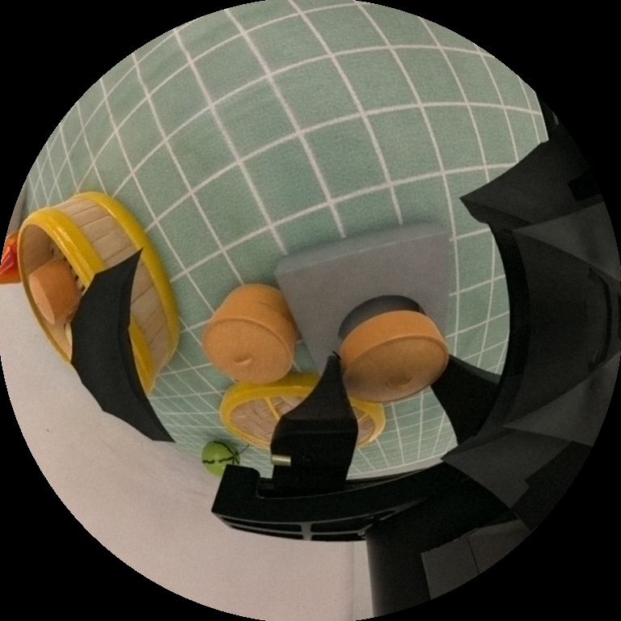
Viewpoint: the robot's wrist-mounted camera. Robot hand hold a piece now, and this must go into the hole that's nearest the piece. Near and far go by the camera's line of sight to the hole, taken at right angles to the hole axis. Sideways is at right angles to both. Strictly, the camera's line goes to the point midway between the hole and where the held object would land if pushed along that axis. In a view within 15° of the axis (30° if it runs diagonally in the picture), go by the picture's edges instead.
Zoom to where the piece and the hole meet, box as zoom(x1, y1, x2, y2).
zoom(270, 250, 470, 450)
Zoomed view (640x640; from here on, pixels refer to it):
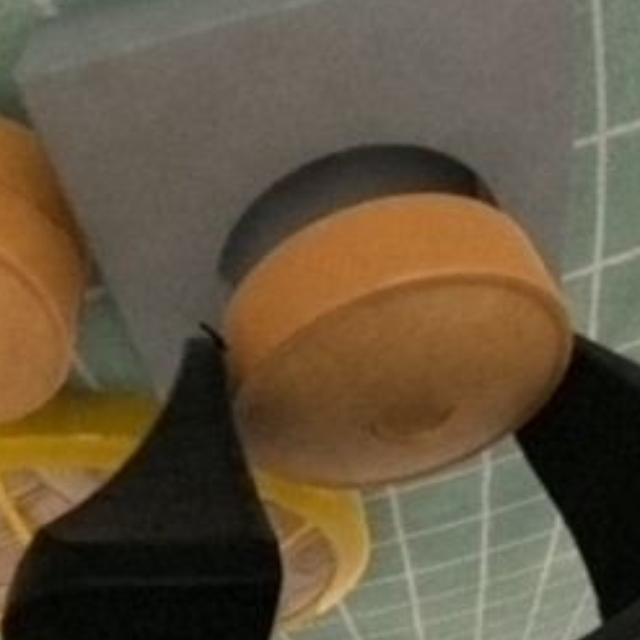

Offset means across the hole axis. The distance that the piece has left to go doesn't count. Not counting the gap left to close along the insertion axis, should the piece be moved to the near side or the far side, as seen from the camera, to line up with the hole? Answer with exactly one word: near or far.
far

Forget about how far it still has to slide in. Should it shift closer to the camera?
No

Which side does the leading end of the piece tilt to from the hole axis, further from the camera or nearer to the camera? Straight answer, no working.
nearer
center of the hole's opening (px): [365, 273]
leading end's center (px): [384, 325]
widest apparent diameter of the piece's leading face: 328 px
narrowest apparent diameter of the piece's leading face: 208 px
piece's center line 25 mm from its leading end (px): [418, 438]
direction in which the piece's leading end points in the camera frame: [0.02, -0.61, 0.80]
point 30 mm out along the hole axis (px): [400, 382]
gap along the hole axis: 19.1 mm
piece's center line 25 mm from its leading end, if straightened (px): [417, 434]
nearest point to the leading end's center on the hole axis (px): [386, 339]
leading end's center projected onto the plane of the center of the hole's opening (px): [362, 259]
